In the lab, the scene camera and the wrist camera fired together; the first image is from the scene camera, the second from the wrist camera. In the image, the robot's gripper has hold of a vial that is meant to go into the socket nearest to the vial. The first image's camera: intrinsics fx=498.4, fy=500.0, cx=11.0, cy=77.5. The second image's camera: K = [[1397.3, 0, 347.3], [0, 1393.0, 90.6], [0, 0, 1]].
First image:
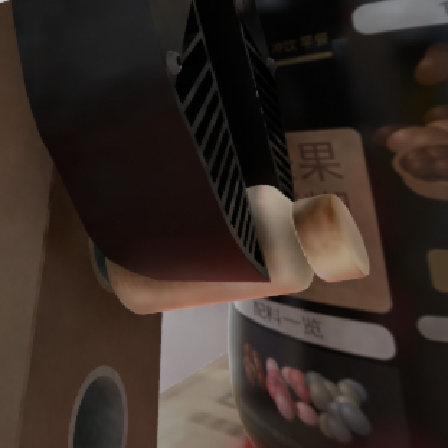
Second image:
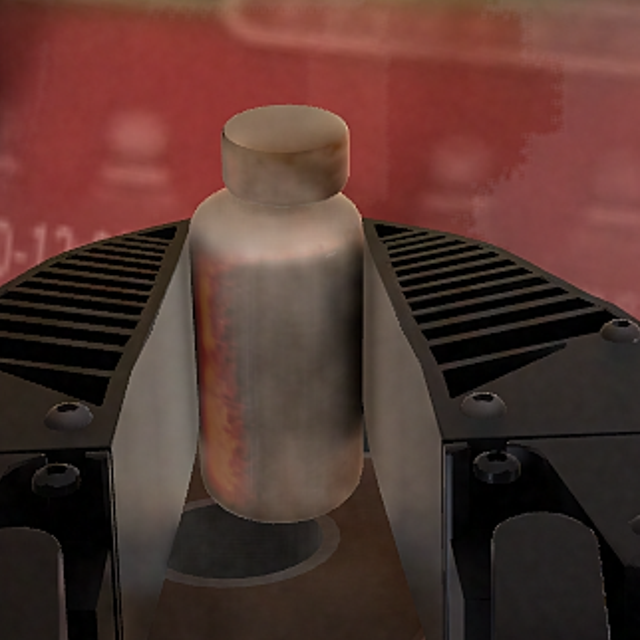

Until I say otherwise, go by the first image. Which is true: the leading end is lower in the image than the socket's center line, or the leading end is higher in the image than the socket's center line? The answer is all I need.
lower
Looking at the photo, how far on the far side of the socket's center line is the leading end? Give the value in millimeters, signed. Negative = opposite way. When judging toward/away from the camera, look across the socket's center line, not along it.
-4
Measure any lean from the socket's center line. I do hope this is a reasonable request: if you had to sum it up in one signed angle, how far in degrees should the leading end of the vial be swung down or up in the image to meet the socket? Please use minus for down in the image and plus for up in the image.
+14°
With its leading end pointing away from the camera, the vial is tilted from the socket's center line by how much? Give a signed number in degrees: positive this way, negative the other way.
4
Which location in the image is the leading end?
x=127, y=268
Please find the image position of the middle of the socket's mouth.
x=115, y=238
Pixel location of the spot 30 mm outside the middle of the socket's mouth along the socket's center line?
x=236, y=246
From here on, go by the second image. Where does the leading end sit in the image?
x=282, y=477
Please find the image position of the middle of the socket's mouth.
x=236, y=537
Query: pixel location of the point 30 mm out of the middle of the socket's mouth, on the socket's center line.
x=231, y=304
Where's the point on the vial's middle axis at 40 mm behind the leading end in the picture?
x=276, y=196
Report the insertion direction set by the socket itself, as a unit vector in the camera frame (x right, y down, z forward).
[0.01, 0.99, 0.12]
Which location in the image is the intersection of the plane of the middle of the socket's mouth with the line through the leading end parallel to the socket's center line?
x=282, y=518
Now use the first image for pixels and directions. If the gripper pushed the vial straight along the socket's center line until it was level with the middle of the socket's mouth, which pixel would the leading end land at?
x=107, y=266
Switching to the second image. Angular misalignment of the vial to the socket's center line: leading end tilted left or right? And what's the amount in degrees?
0 degrees
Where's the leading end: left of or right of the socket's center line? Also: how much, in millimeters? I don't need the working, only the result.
right, 6 mm
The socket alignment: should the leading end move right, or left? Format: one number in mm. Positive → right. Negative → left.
-6
